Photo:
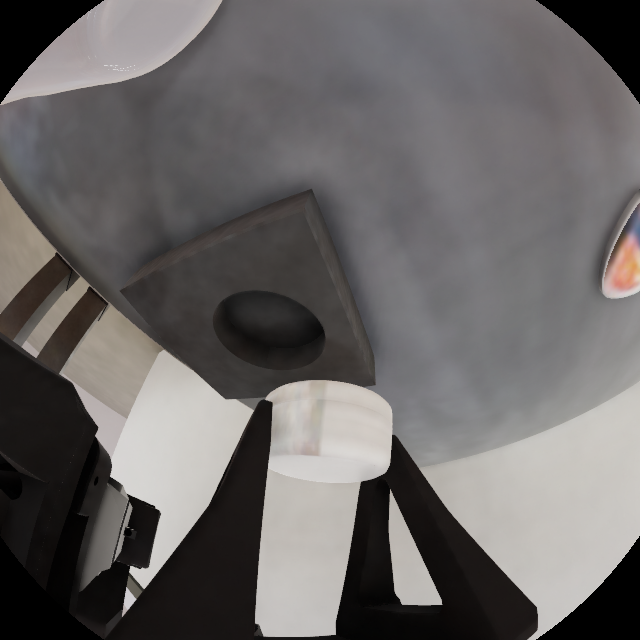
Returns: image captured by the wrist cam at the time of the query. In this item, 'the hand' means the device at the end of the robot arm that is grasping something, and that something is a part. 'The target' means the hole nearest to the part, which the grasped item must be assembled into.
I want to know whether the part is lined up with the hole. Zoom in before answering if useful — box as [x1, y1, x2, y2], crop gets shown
[170, 160, 520, 510]
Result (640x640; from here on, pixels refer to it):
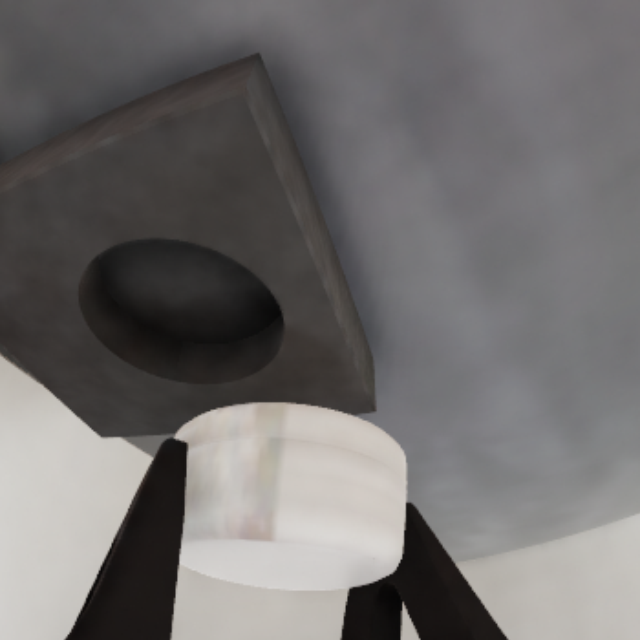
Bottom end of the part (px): (288, 461)
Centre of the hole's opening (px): (178, 322)
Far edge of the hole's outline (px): (176, 381)
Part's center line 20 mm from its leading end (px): (278, 567)
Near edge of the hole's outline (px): (181, 240)
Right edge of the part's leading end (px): (397, 475)
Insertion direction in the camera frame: [0.09, -0.70, 0.71]
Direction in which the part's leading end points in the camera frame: [0.10, -0.70, 0.71]
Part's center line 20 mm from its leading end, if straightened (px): (279, 567)
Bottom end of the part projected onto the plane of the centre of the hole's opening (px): (296, 357)
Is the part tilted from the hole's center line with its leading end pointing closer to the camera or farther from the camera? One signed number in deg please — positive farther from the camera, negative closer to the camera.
0
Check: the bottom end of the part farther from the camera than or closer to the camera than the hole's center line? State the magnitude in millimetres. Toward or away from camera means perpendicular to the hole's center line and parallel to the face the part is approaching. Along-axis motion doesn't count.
Farther, 4.4 mm
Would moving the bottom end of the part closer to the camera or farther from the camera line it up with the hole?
Closer
